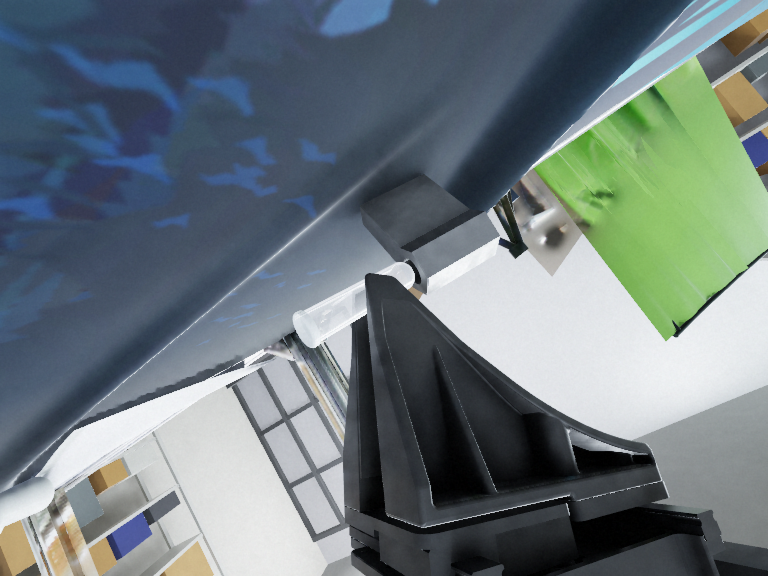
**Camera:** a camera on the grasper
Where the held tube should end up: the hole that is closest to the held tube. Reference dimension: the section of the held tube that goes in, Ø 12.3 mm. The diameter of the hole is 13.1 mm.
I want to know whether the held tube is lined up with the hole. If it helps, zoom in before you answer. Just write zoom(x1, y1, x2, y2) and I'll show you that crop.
zoom(310, 200, 450, 340)
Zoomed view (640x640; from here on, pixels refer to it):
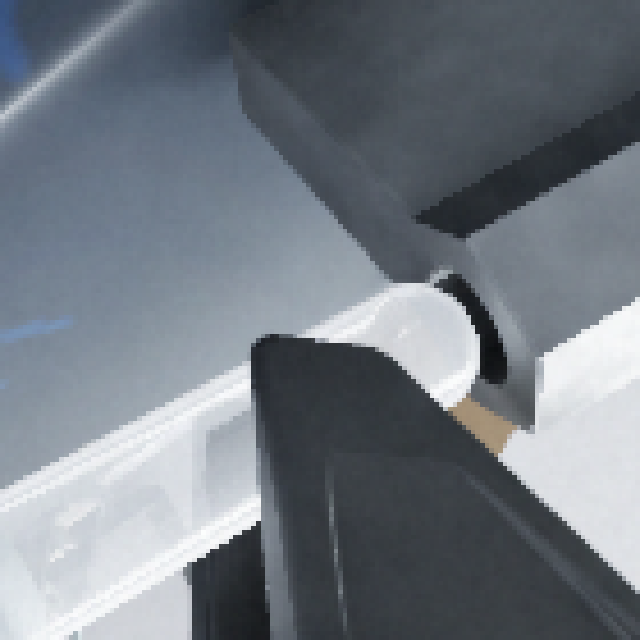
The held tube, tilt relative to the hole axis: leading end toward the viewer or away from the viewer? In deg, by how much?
Away, 19 degrees
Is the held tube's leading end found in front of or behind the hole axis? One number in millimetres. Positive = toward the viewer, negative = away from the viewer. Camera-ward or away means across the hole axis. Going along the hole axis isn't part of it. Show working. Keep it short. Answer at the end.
Leading end at (454,327), hole at (467,325)
Gap along the axis ≈ 1.3 mm
Pushed straight in, it lands at (465,321)
Its miss has a component of 0.6 px toward the viewer
Scale that way ≈ 3.61 px/mm
Offset = 0.6 / 3.61 = 0.2 mm
Final answer: 0.2
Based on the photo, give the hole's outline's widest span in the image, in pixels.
137 px
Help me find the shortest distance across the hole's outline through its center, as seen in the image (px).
47 px
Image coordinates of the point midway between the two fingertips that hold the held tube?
(294,375)
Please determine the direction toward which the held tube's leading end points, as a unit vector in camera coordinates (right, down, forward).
[0.72, -0.41, 0.56]
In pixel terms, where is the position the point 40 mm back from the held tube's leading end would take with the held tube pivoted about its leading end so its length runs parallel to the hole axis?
(83,539)
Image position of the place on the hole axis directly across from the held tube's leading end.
(456,331)
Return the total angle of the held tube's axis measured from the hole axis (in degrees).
19 degrees
